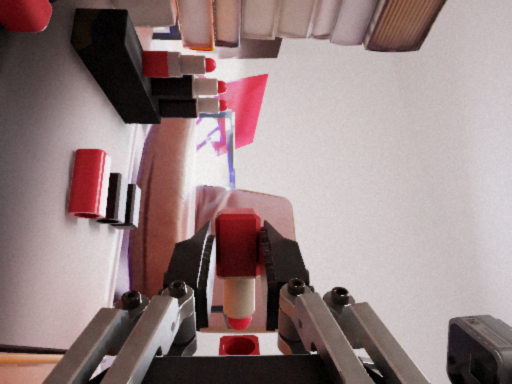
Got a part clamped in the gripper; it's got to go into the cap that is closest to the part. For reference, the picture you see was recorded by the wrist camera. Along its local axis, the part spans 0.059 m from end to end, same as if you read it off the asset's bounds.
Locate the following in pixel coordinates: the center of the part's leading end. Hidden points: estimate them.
(239, 328)

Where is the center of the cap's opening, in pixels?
(239, 346)

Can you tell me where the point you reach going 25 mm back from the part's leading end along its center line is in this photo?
(238, 280)

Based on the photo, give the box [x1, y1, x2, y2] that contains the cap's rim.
[223, 337, 255, 356]

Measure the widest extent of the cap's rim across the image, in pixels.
32 px

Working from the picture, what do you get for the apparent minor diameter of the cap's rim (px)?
19 px

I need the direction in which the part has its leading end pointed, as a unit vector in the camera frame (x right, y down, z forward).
[0.00, 0.99, 0.13]

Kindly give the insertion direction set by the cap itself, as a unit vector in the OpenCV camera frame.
[0.00, 0.99, 0.16]

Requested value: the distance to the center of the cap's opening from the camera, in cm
19.6 cm

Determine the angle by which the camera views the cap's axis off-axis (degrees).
57°

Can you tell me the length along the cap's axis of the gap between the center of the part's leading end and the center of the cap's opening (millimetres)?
13 mm

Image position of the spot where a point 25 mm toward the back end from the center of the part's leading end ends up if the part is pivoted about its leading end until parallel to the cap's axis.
(239, 280)

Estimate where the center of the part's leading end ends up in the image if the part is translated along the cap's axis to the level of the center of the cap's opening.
(239, 351)

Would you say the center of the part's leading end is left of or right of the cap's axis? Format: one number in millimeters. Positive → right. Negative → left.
0

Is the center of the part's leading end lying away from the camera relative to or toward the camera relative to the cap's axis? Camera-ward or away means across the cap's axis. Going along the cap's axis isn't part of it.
Toward
